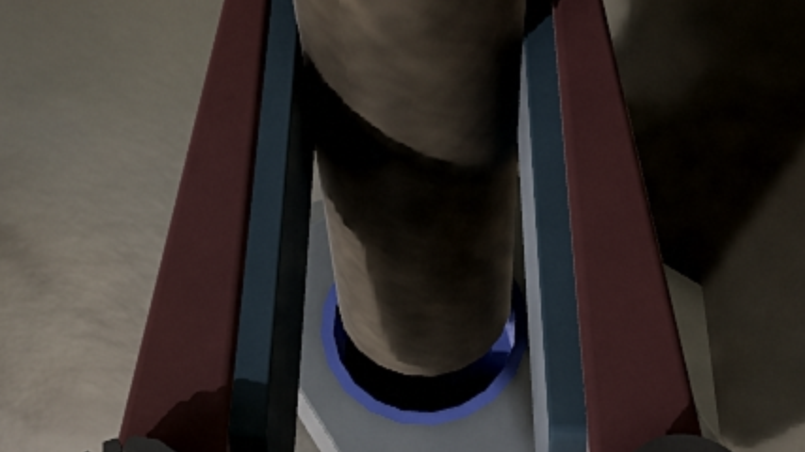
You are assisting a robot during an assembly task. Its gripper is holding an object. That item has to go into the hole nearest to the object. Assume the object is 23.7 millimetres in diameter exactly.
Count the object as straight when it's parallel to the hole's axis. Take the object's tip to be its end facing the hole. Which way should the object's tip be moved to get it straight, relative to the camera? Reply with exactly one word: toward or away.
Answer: away
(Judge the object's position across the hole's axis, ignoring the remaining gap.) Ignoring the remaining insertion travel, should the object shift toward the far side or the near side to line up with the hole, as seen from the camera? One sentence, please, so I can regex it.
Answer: It should shift toward the near side.
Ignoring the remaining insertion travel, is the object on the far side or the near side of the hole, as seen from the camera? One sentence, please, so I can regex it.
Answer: It is on the far side.
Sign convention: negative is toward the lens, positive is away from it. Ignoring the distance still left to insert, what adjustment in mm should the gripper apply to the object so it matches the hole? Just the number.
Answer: -2
